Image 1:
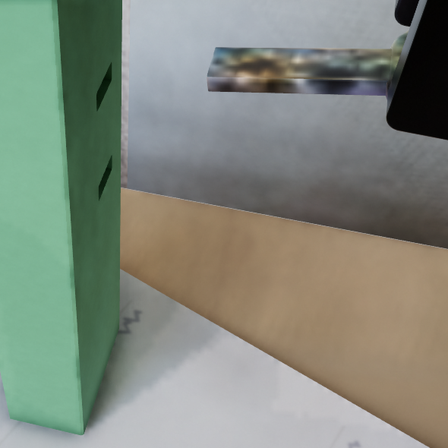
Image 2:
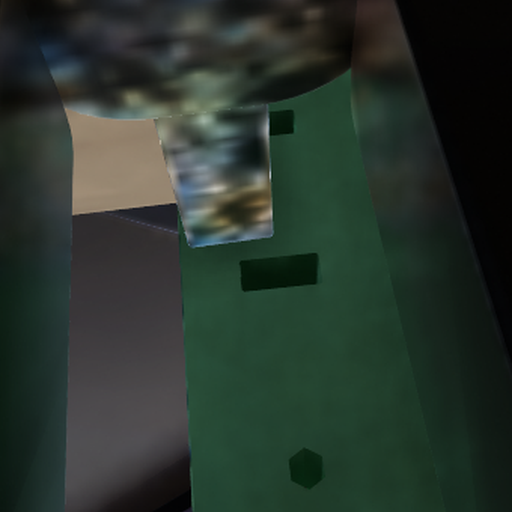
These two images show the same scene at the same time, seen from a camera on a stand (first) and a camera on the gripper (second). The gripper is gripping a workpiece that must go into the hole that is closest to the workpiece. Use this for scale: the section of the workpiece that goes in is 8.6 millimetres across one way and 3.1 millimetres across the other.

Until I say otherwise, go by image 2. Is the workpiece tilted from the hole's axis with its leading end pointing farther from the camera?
Yes
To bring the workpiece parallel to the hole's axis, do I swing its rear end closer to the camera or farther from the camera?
Farther
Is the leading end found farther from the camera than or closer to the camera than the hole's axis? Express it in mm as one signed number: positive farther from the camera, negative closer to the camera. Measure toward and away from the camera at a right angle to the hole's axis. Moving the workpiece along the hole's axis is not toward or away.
-3.8
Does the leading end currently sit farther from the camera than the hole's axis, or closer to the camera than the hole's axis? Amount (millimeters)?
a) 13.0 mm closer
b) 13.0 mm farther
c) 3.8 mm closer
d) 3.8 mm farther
c
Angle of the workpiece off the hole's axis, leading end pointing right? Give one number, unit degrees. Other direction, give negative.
0
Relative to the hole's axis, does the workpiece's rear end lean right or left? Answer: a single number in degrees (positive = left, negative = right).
0
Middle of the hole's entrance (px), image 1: (104, 86)
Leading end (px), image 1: (211, 68)
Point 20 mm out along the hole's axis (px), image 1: (219, 108)
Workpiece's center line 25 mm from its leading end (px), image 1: (364, 72)
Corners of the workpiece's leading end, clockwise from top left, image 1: (215, 46), (217, 61), (207, 92), (205, 76)
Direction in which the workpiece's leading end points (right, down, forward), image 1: [-0.97, -0.08, 0.25]
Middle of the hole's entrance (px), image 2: (280, 272)
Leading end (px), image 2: (229, 227)
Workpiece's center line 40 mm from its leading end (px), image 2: (199, 11)
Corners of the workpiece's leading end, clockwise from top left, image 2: (185, 218), (269, 207), (273, 237), (188, 248)
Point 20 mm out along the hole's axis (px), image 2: (275, 176)
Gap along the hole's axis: 17.3 mm
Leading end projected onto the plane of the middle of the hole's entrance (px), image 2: (239, 306)
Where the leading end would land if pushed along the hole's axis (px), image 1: (112, 50)
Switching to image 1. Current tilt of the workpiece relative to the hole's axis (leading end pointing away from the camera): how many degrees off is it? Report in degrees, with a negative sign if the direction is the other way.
7
